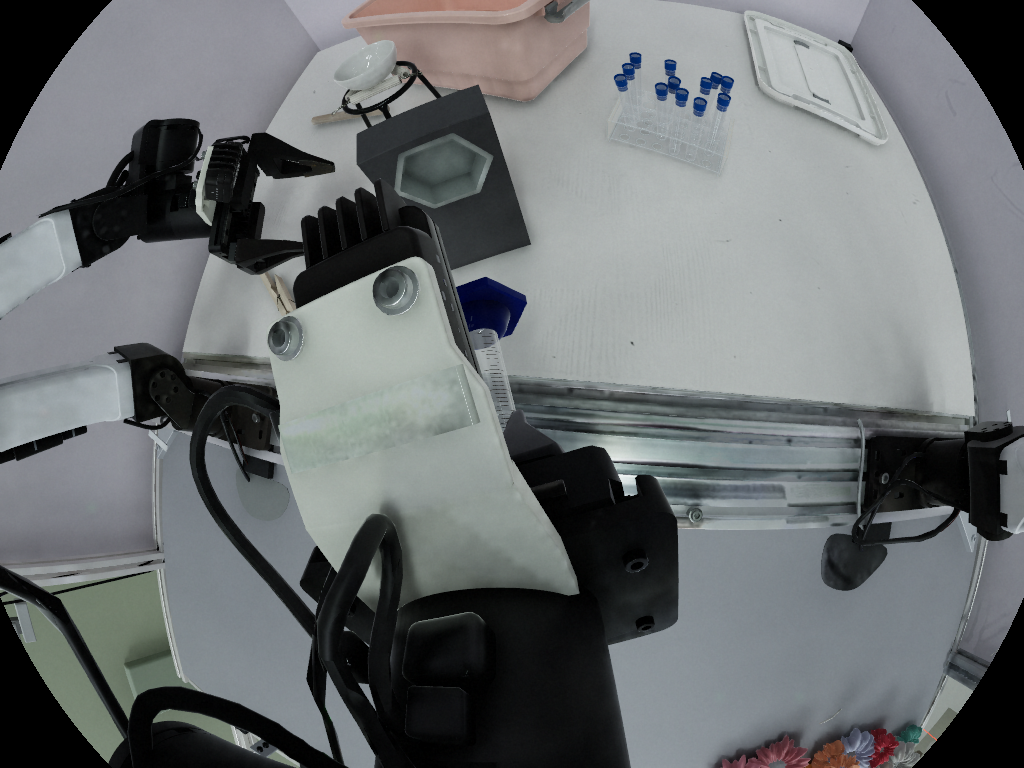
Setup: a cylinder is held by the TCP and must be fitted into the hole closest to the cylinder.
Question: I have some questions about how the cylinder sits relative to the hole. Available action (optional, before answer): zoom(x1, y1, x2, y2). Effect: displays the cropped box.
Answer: zoom(270, 40, 650, 420)
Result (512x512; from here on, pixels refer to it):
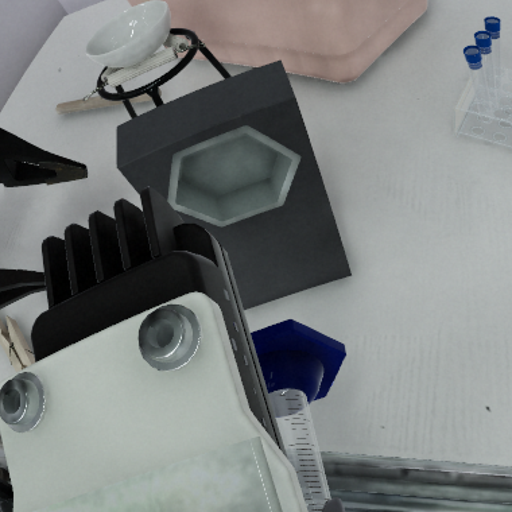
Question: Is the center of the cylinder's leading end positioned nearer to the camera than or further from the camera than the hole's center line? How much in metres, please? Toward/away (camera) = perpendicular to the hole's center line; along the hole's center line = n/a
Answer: nearer, 0.0002 m
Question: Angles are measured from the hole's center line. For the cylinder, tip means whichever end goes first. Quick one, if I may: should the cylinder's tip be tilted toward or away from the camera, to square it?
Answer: Toward
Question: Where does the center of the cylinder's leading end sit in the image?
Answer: x=275, y=367
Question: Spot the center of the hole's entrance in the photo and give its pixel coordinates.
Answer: x=232, y=180
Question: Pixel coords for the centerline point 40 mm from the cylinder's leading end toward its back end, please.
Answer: x=293, y=454
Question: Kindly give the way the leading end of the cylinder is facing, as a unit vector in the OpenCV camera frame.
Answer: [-0.22, -0.89, 0.40]
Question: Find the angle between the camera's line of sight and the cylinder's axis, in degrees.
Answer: 54 deg
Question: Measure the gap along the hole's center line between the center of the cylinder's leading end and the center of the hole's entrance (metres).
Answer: 0.1093 m
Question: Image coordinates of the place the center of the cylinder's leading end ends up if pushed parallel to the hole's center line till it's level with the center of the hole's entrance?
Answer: x=233, y=180
